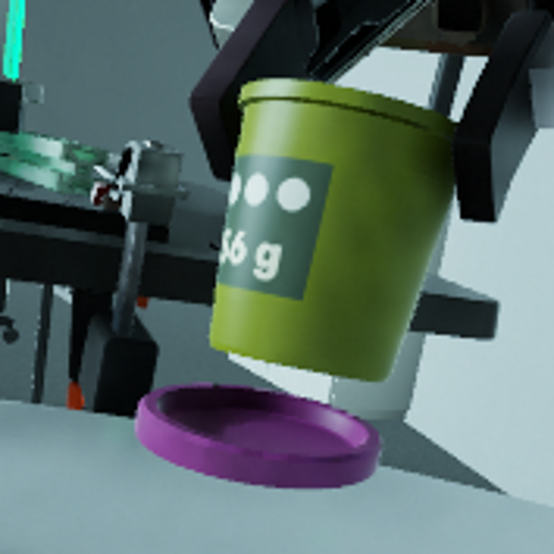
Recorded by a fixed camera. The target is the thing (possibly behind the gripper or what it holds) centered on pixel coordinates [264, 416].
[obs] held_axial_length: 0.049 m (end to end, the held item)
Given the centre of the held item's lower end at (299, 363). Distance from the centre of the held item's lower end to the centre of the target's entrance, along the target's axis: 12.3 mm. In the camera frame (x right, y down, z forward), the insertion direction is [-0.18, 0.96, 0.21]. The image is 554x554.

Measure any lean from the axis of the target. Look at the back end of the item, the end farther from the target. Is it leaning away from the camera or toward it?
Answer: Away

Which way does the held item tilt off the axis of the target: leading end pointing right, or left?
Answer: left

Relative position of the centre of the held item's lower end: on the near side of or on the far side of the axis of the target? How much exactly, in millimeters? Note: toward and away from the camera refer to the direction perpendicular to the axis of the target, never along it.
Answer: Unclear from this view: probably between 6.0 mm to the near side and 5.0 mm to the far side. A closer look or another angle would help.

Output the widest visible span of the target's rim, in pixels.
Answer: 208 px

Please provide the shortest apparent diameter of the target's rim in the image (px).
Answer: 54 px

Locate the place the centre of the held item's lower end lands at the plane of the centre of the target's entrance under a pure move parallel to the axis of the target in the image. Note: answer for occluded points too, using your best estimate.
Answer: (289, 421)
